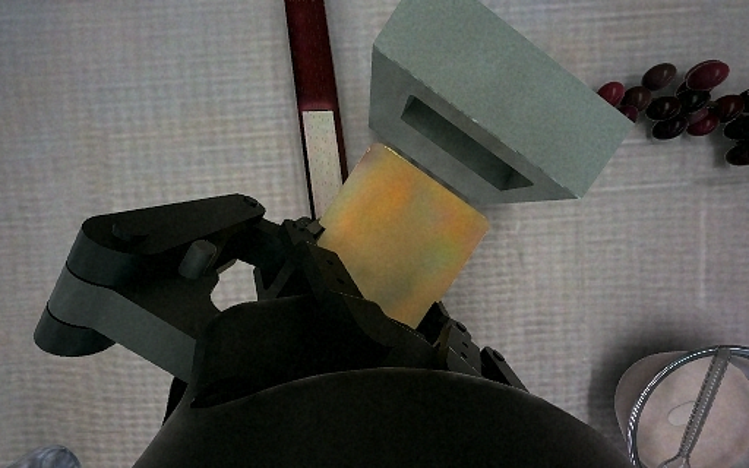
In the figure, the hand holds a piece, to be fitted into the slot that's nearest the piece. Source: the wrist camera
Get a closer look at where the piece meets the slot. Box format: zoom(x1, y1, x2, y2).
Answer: zoom(330, 0, 640, 310)
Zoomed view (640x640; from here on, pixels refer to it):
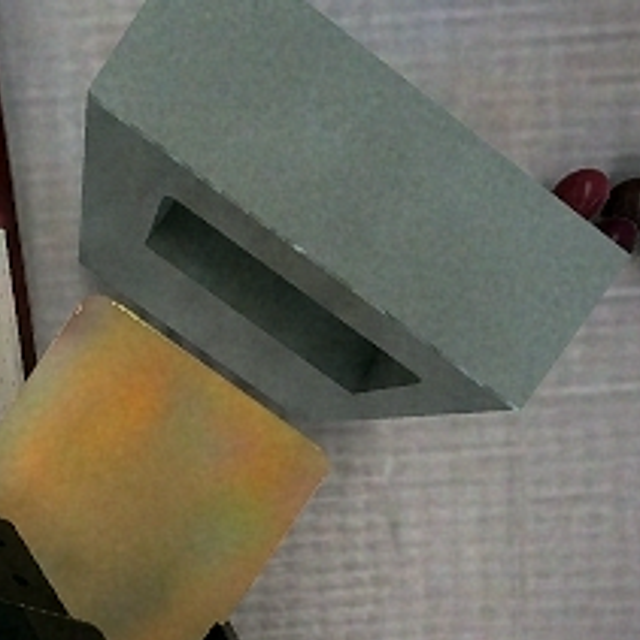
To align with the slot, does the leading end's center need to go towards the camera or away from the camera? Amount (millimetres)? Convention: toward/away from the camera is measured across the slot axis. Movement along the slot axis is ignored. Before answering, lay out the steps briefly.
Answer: Leading end at (203, 379), slot at (271, 307)
Gap along the axis ≈ 27.3 mm
Pushed straight in, it lands at (263, 292)
Its miss has a component of 7.8 px towards the camera
Scale that way ≈ 1.55 px/mm
Offset = 7.8 / 1.55 = 5.0 mm
Answer: 5.0 mm away
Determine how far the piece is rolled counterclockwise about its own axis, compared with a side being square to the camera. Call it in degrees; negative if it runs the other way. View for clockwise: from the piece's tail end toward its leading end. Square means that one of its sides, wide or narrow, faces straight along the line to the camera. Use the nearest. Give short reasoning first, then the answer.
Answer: Across its leading end, its midline runs from (89, 297) to (312, 456)
Square to the camera, that would run from (89, 304) to (322, 456)
So it's rolled about 10° clockwise
Answer: -10
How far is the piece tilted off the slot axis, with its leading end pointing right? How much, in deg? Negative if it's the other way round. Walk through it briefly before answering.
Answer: Leading end at (203, 379)
50 mm back along its center line: (97, 535)
If it were straight, that would be at (97, 534)
The difference has a component of 0.5 px right
At about 3.75 px/mm, that's 0.5 / 3.75 = 0.1 mm
Its tail end leans asin(0.1 / 50) = 0° that way
Answer: 0
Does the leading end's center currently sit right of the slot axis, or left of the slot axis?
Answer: left
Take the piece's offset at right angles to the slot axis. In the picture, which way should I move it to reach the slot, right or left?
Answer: right
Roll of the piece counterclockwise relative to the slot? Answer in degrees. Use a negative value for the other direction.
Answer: -2
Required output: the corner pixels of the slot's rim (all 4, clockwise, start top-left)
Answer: (165, 191), (427, 382), (352, 394), (144, 245)
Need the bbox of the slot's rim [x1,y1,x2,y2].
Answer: [144, 191, 427, 394]
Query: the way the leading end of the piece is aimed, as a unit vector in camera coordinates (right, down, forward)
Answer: [0.56, -0.83, -0.03]
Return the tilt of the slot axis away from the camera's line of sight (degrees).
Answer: 68
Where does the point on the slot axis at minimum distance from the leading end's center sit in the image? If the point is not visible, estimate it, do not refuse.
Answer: (213, 391)
